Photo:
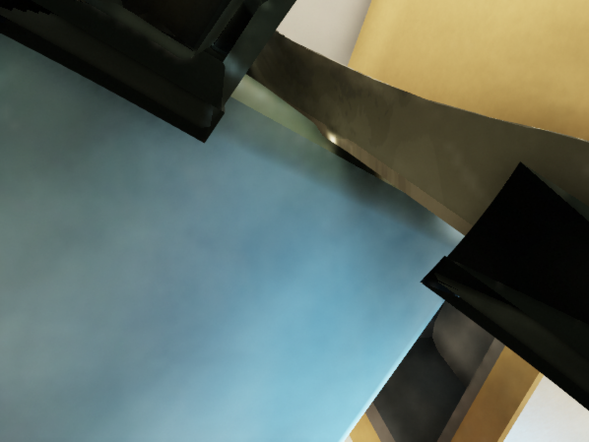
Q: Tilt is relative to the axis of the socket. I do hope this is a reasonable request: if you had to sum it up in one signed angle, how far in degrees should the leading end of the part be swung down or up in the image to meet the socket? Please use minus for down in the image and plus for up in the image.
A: +11°
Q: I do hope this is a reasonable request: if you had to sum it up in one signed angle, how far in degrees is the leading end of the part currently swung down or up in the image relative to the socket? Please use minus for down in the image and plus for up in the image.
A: -11°
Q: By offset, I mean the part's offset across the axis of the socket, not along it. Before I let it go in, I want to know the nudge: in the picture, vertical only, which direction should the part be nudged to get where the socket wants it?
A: Up
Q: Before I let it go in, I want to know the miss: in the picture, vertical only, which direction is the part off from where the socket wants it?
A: Down
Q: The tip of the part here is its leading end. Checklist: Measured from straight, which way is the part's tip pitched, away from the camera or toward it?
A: The tip is pitched 15° away from the camera.
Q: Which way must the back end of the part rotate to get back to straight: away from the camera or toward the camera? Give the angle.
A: Away from the camera, 15°
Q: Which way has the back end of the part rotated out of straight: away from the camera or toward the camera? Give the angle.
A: Toward the camera, 15°
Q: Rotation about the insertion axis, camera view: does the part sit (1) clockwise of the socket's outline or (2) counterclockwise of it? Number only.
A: 2
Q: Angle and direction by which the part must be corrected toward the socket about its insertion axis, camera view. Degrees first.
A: 3° clockwise
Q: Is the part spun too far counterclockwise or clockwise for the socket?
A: Counterclockwise
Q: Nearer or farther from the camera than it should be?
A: farther
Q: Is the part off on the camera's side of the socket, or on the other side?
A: the other side
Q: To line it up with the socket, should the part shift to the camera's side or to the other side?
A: the camera's side
